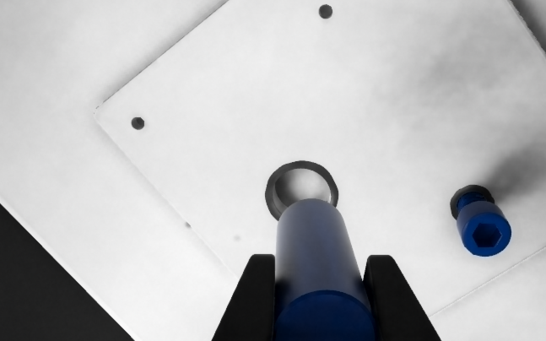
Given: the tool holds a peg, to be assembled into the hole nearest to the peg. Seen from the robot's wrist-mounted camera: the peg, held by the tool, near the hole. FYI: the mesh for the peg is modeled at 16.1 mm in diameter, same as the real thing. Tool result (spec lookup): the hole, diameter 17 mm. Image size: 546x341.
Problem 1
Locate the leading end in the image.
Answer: (311, 231)

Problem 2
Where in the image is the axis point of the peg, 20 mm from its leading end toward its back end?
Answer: (315, 264)

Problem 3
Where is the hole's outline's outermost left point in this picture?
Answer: (272, 191)

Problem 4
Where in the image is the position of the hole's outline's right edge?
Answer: (330, 200)

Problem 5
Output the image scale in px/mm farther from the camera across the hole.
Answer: 3.2

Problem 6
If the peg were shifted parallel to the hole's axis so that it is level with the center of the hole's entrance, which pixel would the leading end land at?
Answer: (317, 177)

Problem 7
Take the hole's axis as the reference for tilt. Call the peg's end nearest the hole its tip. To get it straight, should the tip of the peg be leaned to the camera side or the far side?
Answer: Lean it 8.0° to the camera side.

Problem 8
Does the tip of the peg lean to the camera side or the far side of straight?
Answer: It leans to the far side, by 8.0°.

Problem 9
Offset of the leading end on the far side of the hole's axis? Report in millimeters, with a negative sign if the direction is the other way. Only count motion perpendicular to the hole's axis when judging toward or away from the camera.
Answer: -6.4

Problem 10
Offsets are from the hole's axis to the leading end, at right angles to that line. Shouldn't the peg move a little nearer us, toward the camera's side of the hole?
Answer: No
